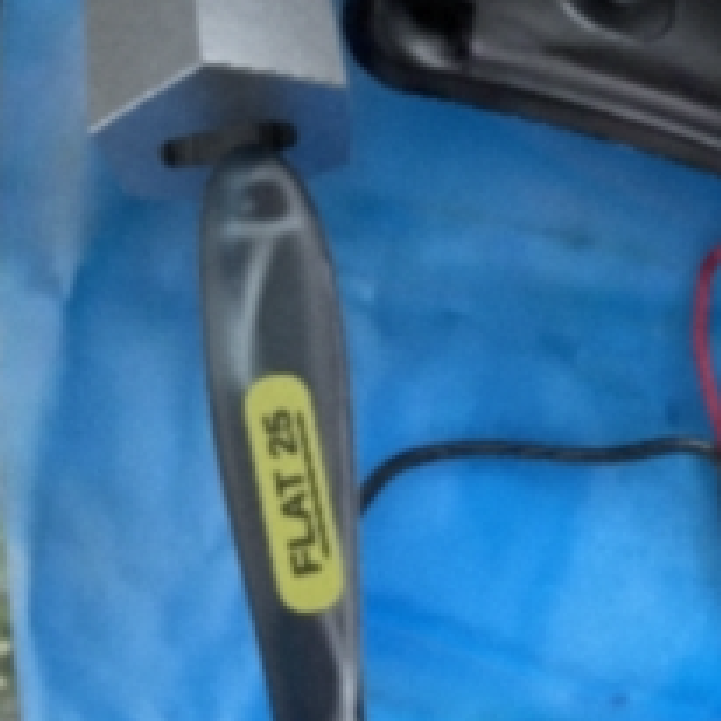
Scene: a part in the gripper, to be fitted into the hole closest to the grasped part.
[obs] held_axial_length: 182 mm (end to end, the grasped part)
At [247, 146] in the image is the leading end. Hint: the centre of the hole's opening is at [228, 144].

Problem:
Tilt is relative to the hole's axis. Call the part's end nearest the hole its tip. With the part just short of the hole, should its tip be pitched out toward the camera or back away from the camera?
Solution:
Back away from the camera
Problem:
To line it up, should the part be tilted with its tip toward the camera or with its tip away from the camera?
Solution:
Tilt it 3° with its tip away from the camera.
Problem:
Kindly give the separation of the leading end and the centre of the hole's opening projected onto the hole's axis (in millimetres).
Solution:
1 mm
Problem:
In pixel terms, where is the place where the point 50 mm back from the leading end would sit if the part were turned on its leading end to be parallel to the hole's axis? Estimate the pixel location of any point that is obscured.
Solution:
[284, 449]
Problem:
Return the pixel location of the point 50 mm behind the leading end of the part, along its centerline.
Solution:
[287, 453]
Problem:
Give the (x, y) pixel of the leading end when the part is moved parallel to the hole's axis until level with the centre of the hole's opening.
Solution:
[246, 142]
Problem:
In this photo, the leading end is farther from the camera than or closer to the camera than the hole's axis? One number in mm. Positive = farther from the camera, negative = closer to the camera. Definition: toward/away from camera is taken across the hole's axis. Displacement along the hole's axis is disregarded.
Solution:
0
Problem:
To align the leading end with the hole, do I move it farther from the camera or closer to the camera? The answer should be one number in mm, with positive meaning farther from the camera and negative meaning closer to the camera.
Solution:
0
